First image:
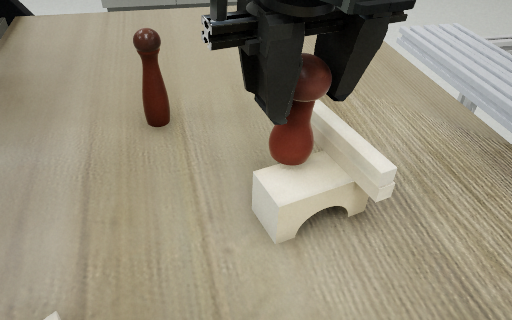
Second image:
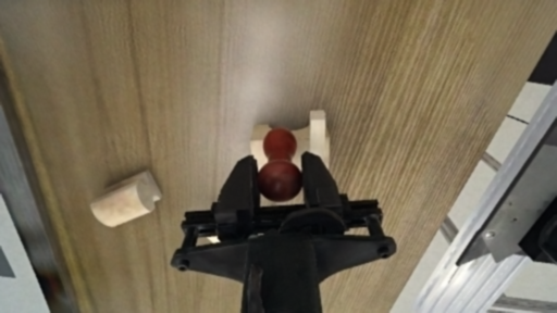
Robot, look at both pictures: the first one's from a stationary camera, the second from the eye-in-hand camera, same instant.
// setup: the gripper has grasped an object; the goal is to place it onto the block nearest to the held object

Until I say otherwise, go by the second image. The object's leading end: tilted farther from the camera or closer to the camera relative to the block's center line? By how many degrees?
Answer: closer, 4°
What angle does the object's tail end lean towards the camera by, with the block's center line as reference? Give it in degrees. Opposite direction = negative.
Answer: -4
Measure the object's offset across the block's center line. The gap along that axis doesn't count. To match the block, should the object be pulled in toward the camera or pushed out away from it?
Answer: Pushed out
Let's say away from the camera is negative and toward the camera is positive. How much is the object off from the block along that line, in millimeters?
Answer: +16.0 mm
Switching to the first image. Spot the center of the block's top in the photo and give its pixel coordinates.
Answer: (302, 176)
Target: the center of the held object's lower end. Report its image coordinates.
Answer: (289, 152)
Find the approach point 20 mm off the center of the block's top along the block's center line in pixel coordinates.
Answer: (306, 146)
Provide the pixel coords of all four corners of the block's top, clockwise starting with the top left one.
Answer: (252, 171), (321, 150), (352, 181), (278, 207)
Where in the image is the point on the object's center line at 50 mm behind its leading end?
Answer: (303, 73)
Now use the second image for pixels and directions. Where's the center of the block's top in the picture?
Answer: (280, 156)
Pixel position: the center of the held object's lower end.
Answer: (280, 140)
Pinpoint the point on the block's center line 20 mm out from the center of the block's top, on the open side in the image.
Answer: (279, 170)
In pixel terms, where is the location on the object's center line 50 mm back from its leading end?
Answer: (279, 183)
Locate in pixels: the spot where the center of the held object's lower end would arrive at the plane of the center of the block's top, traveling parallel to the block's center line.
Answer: (280, 137)
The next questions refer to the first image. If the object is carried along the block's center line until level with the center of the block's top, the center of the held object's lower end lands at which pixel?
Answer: (288, 158)
